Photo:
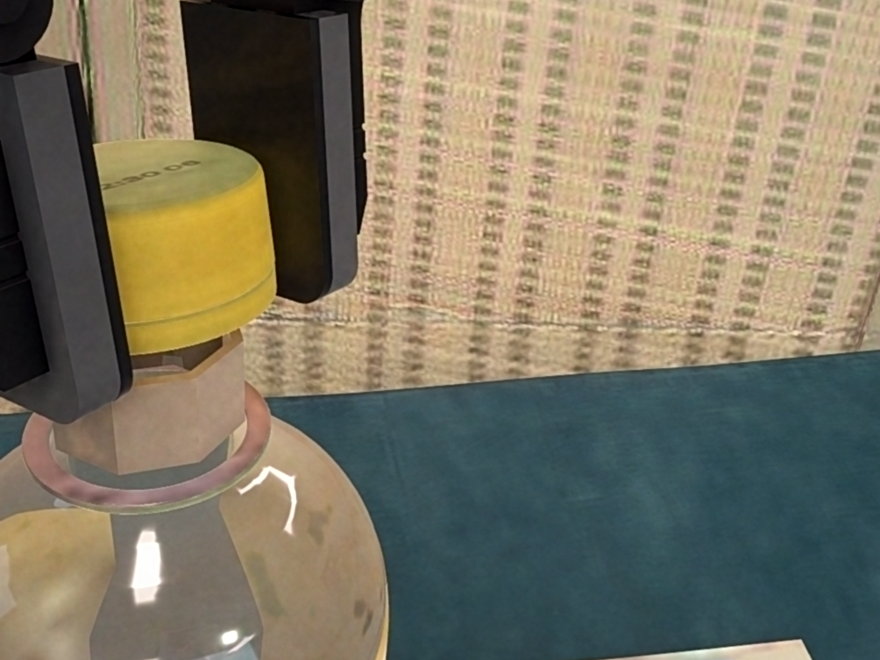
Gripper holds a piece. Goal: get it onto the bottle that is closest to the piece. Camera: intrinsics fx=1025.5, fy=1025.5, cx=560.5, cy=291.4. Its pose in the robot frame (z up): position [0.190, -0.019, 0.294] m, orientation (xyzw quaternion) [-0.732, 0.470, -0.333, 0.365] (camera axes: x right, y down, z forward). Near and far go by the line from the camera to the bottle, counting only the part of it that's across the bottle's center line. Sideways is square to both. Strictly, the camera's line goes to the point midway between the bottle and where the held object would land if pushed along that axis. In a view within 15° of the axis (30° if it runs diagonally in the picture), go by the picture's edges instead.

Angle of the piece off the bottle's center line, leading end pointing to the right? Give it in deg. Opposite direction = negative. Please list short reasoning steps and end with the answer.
Leading end at [152, 301]
10 mm back along its center line: [140, 226]
If it were straight, that would be at [147, 231]
The difference has a component of 6.6 px to the left
At about 8.92 px/mm, that's 6.6 / 8.92 = 0.7 mm
Its top leans asin(0.7 / 10) = 4° that way, so its leading end points to the right
Answer: +4
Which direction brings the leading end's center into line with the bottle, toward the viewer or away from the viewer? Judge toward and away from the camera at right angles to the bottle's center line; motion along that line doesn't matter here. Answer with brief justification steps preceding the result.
Leading end at [152, 301], bottle at [143, 330]
Gap along the axis ≈ 5.2 mm
Pushed straight on, it lands at [155, 336]
Its miss has a component of 6.2 px toward the viewer
Scale that way ≈ 4.37 px/mm
Offset = 6.2 / 4.37 = 1.4 mm
Answer: Away
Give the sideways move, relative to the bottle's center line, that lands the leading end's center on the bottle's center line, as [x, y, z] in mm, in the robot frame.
[0.2, 1.9, 0.0]
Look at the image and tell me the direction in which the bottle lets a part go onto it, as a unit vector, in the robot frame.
[0.00, 0.00, -1.00]
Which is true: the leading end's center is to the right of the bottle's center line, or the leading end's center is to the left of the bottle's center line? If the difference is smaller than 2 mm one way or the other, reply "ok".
ok
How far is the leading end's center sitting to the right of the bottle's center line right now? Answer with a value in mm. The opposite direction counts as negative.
+1.3
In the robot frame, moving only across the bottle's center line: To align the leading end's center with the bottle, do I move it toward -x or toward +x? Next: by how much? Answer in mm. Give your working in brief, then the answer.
Move to the right ≈ -1.3 mm, along [0.65, -0.76, 0.00]
Move away from the viewer ≈ 1.4 mm, along [0.76, 0.65, 0.00]
x: -1.3 × 0.65 + 1.4 × 0.76 = 0.2 mm
Answer: 0.2 mm +x
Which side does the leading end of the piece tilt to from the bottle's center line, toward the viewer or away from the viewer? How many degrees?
9° toward
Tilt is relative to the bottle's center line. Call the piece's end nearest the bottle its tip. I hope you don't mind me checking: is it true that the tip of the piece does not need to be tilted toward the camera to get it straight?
Yes
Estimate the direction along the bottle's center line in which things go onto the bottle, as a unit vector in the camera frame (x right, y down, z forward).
[-0.14, 0.85, 0.51]
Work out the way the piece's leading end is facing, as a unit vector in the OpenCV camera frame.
[-0.02, 0.91, 0.40]
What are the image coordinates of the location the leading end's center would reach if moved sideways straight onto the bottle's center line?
[141, 296]
